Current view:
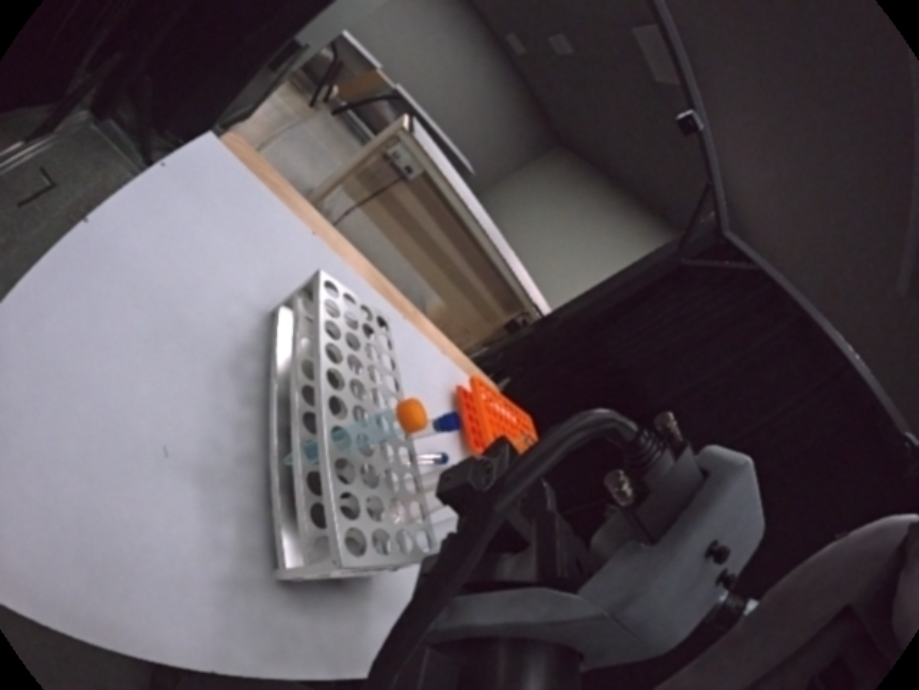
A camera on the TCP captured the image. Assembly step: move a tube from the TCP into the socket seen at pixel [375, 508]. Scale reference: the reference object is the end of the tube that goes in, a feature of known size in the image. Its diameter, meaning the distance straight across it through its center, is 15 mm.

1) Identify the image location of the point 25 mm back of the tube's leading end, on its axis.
(424, 503)

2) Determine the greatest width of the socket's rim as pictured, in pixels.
27

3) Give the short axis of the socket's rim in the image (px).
18

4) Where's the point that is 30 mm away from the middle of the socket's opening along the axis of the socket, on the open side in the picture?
(409, 497)

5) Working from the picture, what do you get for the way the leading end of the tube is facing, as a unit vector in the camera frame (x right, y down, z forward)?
[-0.80, 0.55, 0.23]

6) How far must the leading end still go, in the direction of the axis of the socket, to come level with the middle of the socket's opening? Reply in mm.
17.1 mm

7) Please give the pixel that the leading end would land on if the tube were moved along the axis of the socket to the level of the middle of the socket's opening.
(374, 523)

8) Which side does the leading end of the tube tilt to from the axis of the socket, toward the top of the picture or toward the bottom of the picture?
down

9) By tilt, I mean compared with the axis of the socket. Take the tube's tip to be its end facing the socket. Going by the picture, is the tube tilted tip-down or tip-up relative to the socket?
tip-down

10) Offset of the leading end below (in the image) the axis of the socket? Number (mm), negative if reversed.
9.3

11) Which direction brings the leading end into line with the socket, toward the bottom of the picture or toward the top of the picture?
up

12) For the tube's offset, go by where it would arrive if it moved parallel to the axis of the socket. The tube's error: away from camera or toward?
Toward the camera.

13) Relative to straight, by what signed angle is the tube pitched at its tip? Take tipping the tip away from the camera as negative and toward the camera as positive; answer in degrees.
+3°

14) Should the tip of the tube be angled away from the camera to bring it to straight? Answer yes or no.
yes
